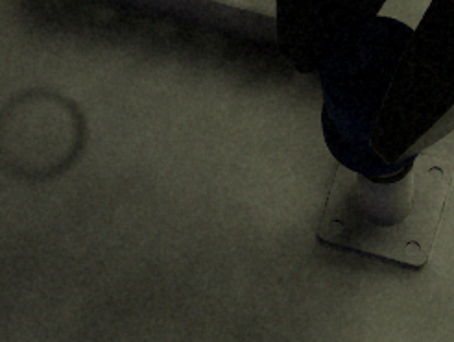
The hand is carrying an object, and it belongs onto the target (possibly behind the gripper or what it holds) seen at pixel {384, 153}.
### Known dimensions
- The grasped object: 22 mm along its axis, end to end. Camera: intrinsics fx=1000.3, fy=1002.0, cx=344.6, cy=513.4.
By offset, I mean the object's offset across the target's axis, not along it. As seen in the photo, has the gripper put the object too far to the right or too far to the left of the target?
It has put it too far to the left.

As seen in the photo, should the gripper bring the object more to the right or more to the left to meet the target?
It should bring it more to the right.

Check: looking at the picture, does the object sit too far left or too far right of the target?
Too far left

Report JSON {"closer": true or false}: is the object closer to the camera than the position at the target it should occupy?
{"closer": false}

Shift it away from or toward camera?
Toward

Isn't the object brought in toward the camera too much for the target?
No
